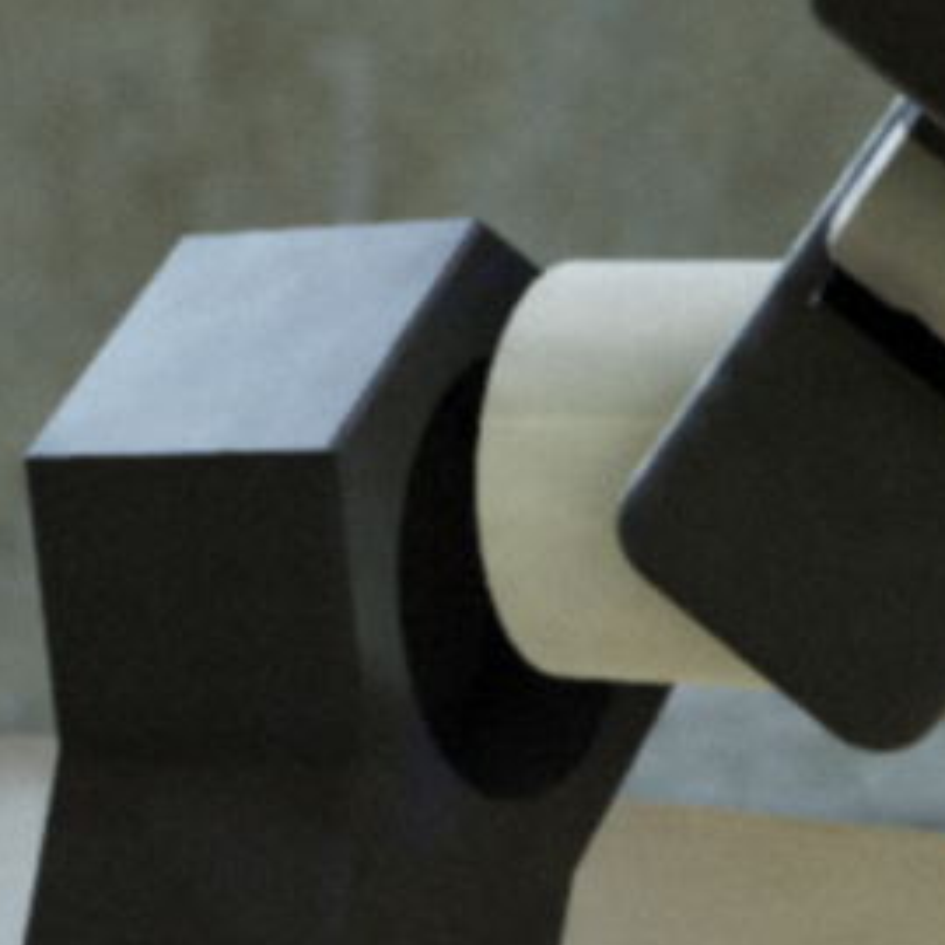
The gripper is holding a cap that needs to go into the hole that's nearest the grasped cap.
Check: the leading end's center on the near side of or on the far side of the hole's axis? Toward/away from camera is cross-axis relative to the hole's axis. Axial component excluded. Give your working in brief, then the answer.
Leading end at (572, 469), hole at (519, 575)
Gap along the axis ≈ 7.5 mm
Pushed straight in, it lands at (469, 471)
Its miss has a component of 49.0 px to the near side
Scale that way ≈ 7.96 px/mm
Offset = 49.0 / 7.96 = 6.2 mm
So: near side
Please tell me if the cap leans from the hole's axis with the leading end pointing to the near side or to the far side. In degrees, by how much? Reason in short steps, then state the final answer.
If it were straight, the cap would be seen about 60° from end-on
It's seen about 64° from end-on
Its back end leans 64 - 60 = 4° to the far side, so its leading end points to the near side
So: 4 degrees to the near side
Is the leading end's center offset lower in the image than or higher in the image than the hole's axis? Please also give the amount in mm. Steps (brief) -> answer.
Leading end at (572, 469), hole at (519, 575)
Gap along the axis ≈ 7.5 mm
Pushed straight in, it lands at (469, 471)
Its miss has a component of 104.3 px toward the top of the picture
Scale that way ≈ 15.51 px/mm
Offset = 104.3 / 15.51 = 6.7 mm
So: 6.7 mm higher
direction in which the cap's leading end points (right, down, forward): [-0.84, -0.06, 0.54]
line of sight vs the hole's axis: 60 degrees
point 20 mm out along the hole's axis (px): (798, 575)
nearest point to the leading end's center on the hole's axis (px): (620, 575)
